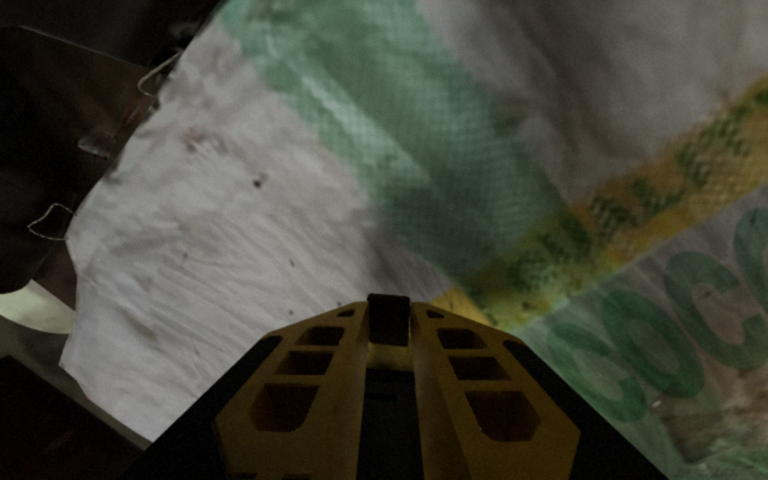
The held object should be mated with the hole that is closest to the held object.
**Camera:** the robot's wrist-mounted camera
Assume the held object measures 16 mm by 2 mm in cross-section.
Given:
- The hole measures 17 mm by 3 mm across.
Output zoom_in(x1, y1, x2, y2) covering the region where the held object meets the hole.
zoom_in(320, 270, 490, 440)
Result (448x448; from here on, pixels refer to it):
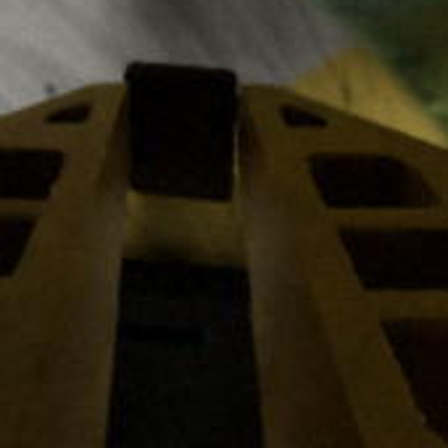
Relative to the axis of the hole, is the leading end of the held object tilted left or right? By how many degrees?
0.2° right
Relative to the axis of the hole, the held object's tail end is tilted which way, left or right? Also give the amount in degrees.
0.2° left
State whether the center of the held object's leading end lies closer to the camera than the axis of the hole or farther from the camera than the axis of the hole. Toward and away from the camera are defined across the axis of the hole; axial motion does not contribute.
Farther
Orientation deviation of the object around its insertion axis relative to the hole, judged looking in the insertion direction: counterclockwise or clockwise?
clockwise
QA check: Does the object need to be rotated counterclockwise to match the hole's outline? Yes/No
Yes
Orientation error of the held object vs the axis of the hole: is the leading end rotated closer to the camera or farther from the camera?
Closer
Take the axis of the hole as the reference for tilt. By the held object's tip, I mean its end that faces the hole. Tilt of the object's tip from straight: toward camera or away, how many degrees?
Toward, 5.3°
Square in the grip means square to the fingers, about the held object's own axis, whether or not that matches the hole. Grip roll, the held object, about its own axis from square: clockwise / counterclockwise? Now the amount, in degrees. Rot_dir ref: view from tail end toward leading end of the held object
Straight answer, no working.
7.3° clockwise
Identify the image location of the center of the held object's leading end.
(180, 193)
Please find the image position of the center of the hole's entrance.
(155, 333)
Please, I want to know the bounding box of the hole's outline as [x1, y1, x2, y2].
[105, 321, 204, 347]
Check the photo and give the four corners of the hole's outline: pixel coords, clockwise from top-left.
(108, 321), (204, 328), (204, 347), (105, 339)
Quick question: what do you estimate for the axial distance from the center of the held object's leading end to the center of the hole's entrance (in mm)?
31.6
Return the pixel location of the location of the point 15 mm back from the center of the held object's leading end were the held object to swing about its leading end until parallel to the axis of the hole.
(181, 126)
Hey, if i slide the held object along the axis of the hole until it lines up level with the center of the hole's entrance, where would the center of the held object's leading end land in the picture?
(180, 307)
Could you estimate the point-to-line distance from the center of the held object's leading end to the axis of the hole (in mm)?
6.3
